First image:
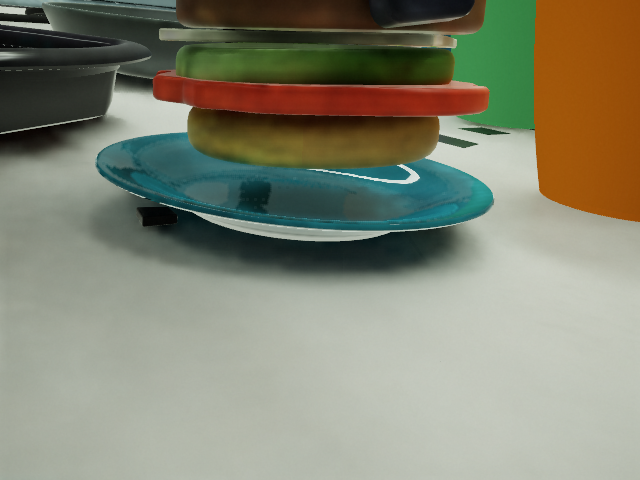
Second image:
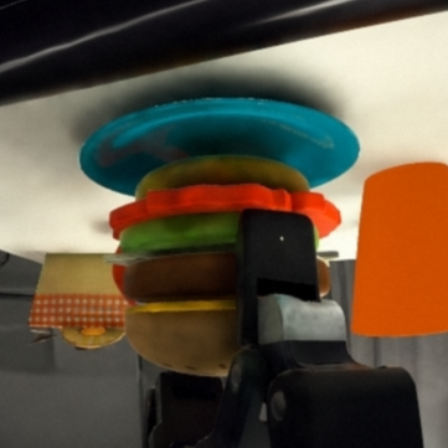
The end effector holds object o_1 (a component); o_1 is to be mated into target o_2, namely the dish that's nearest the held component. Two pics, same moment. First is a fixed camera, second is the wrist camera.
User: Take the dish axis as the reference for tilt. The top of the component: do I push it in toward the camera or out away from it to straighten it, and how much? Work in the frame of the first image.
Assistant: In toward the camera, 2 degrees
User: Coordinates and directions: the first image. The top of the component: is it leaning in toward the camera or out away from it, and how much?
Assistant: Out away from the camera, 2 degrees
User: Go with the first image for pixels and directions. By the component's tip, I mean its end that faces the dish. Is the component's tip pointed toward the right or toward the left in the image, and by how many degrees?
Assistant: Toward the right, 4°
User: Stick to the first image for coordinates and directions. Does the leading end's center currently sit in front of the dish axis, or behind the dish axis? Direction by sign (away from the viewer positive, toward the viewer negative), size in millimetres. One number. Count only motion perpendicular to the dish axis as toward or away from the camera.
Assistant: -2
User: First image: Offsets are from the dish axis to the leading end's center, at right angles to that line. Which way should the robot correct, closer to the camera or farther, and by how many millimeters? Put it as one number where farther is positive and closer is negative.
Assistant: +2 mm
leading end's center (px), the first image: (313, 152)
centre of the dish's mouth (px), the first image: (297, 167)
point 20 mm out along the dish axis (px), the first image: (304, 88)
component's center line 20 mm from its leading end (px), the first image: (315, 70)
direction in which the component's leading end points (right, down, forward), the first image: [-0.03, 0.96, 0.27]
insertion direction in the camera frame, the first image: [-0.10, 0.95, 0.30]
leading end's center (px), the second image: (222, 186)
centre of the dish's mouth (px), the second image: (220, 170)
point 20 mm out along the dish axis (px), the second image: (223, 226)
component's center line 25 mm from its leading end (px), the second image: (224, 255)
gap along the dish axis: 5 mm
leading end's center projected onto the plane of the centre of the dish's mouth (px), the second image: (222, 174)
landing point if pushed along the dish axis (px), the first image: (311, 170)
